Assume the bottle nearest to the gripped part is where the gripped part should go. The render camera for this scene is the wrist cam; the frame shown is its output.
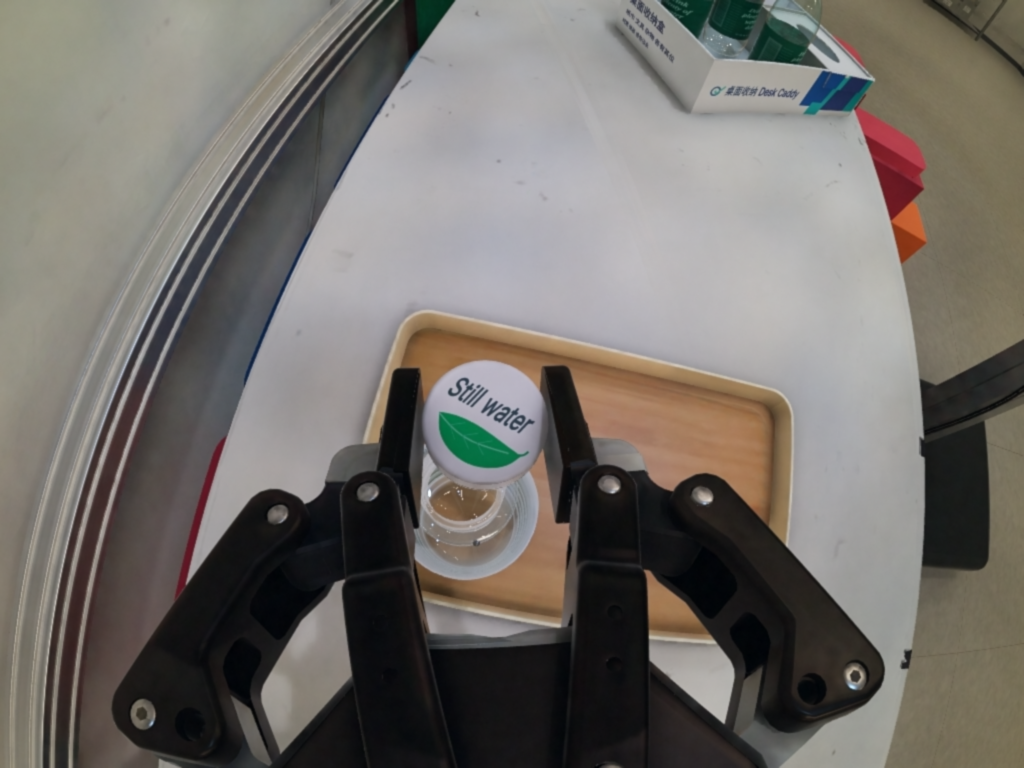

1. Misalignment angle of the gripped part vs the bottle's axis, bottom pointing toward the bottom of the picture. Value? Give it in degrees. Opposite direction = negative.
-4

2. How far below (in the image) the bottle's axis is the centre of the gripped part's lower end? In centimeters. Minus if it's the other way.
-1.4

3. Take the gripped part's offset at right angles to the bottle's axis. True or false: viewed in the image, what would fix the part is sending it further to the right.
False

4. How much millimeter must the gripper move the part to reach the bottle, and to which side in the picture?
6 mm to the left
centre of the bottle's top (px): (460, 483)
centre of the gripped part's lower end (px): (484, 431)
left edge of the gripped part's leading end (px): (425, 429)
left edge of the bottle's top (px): (415, 481)
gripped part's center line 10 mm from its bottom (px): (484, 424)
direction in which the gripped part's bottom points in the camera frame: [-0.07, 0.27, 0.96]
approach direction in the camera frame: [-0.07, 0.33, 0.94]

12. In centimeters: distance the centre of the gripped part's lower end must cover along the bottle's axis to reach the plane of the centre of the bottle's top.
Can't tell exactly from nearly end-on: roughly 0 to 1.1 cm. A look from the side would settle it.
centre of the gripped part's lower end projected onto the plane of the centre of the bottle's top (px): (483, 435)
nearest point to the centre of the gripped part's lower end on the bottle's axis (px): (460, 480)
